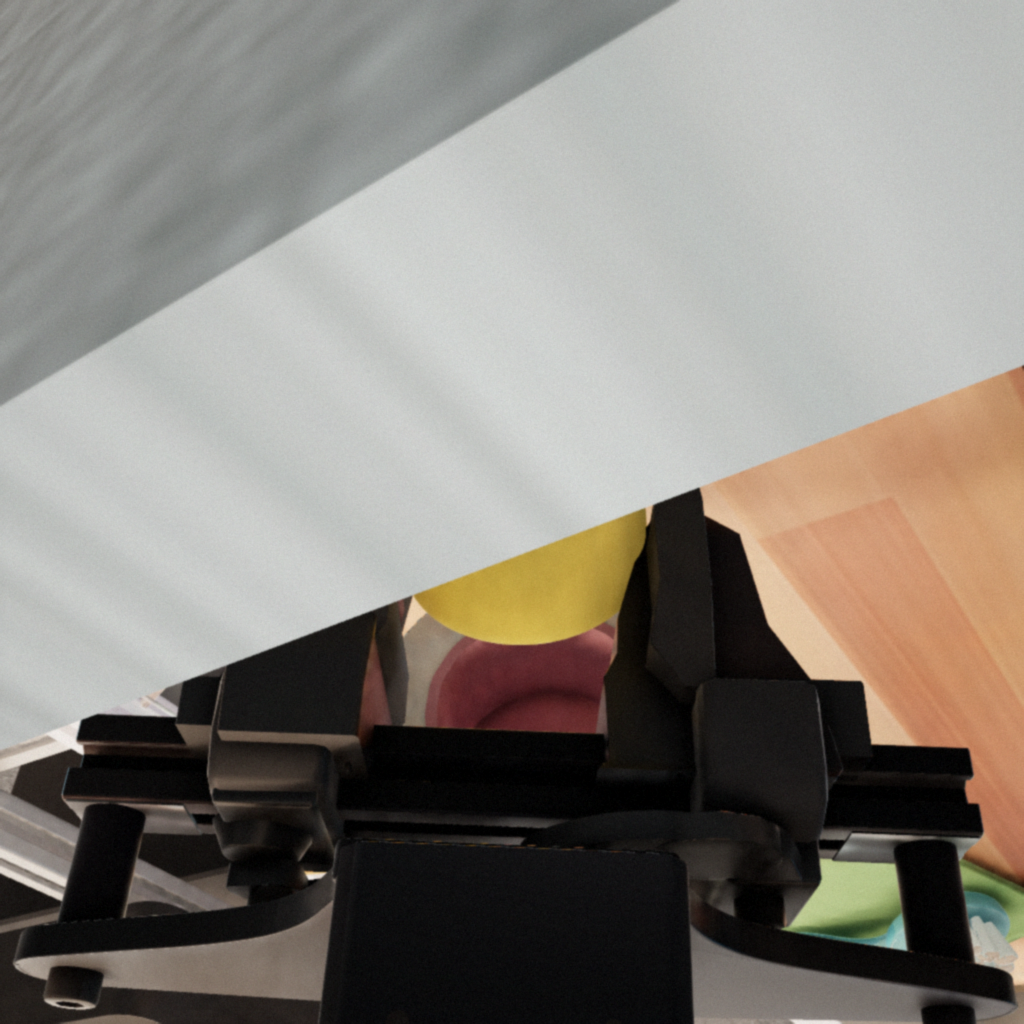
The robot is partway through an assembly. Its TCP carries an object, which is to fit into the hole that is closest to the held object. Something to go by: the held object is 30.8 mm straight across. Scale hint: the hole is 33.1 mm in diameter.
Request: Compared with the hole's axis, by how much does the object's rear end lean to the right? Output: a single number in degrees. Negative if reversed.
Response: 1.4
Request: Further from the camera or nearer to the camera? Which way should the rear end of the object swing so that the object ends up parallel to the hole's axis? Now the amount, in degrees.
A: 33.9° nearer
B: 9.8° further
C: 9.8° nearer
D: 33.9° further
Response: C
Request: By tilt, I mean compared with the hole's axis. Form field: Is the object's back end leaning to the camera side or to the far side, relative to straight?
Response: The back end leans 9.8° to the far side.
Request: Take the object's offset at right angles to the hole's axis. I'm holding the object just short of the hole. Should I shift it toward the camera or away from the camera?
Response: I should shift it away from the camera.
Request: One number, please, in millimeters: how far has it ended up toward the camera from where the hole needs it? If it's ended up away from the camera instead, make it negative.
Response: +3.8 mm
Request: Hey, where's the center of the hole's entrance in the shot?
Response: (542, 705)
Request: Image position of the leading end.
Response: (526, 566)
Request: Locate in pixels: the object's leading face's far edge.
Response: (518, 492)
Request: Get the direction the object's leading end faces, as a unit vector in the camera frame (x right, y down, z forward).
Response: [0.06, 0.76, 0.65]
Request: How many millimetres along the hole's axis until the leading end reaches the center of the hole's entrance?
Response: 41.8 mm
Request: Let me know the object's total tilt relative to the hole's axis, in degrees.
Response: 9.9
